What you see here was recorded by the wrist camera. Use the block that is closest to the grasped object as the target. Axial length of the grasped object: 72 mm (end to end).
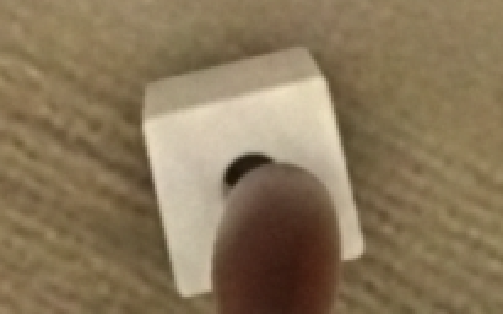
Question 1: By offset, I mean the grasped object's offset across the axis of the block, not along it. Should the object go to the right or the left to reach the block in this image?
The left

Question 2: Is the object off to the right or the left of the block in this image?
The right

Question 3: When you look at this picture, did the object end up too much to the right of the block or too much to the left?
right

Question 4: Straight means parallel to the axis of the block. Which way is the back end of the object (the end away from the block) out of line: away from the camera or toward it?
Away from the camera

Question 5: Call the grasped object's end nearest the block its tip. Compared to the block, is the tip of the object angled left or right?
Right.

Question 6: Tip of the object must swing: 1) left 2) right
1

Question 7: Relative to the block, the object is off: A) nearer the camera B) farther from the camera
B

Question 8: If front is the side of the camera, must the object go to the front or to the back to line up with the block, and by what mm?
To the front, 4 mm.

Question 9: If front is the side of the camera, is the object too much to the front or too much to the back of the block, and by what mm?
Too much to the back, 4 mm.
